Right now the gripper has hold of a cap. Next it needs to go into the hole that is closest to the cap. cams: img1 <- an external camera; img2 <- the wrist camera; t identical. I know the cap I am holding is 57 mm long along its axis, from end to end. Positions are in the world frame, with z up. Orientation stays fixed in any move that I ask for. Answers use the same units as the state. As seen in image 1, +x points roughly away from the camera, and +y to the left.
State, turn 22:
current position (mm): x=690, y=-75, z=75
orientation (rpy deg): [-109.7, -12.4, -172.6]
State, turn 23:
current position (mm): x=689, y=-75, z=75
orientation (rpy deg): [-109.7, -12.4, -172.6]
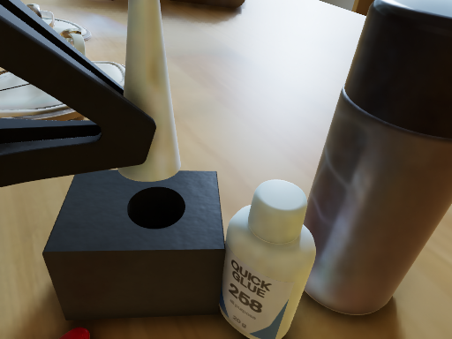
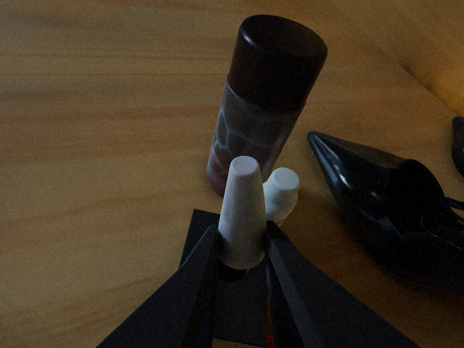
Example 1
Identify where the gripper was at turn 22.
x=690, y=-75, z=75
